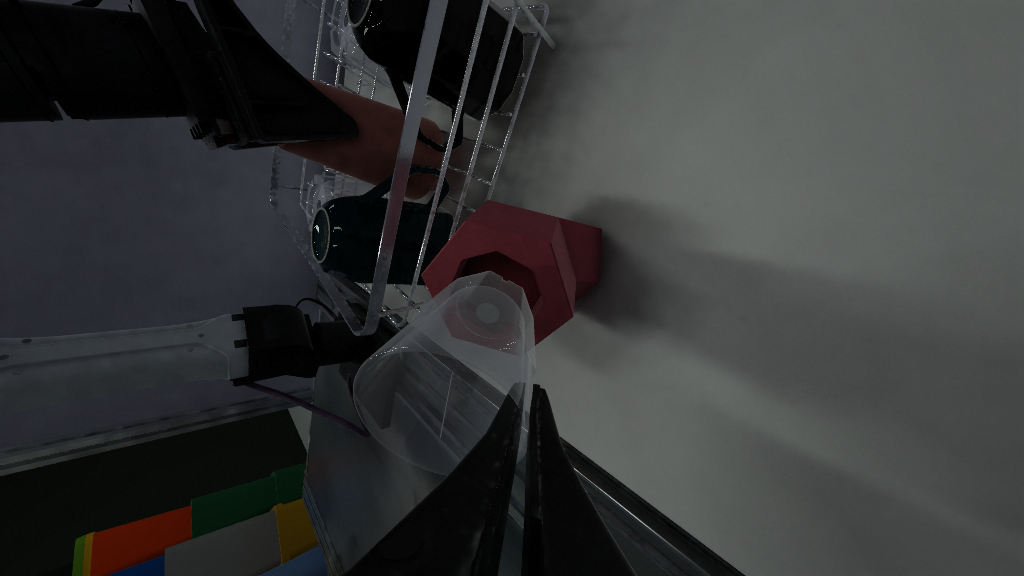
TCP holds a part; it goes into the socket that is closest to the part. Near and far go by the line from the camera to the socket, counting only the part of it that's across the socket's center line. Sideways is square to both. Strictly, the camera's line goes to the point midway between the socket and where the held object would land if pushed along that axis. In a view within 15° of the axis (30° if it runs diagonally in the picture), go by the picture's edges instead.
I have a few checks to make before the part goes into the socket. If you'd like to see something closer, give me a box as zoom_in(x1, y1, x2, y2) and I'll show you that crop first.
zoom_in(360, 170, 660, 470)
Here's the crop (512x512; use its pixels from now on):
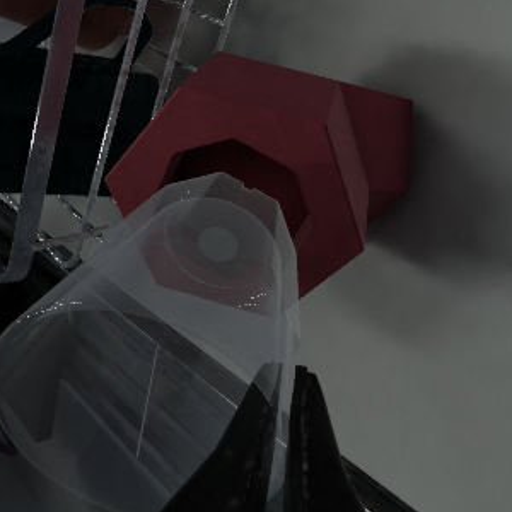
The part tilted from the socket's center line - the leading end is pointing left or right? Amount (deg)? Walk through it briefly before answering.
Leading end at (220, 239)
50 mm back along its center line: (169, 352)
If it were straight, that would be at (164, 352)
The difference has a component of 4.7 px right
At about 4.23 px/mm, that's 4.7 / 4.23 = 1.1 mm
Its rear end leans asin(1.1 / 50) = 1° that way, so its leading end points left
Answer: Left, 1 deg
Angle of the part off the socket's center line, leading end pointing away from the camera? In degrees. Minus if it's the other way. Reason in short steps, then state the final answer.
If it were straight, the part would be seen about 37° from end-on
It's seen about 36° from end-on
Its rear end leans 37 - 36 = 1° closer to the camera, so its leading end points farther from the camera
Answer: +1
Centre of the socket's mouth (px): (230, 214)
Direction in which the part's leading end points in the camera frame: [0.18, -0.47, 0.86]
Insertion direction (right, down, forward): [0.21, -0.48, 0.85]
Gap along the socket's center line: 15.0 mm
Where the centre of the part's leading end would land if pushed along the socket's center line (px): (232, 215)
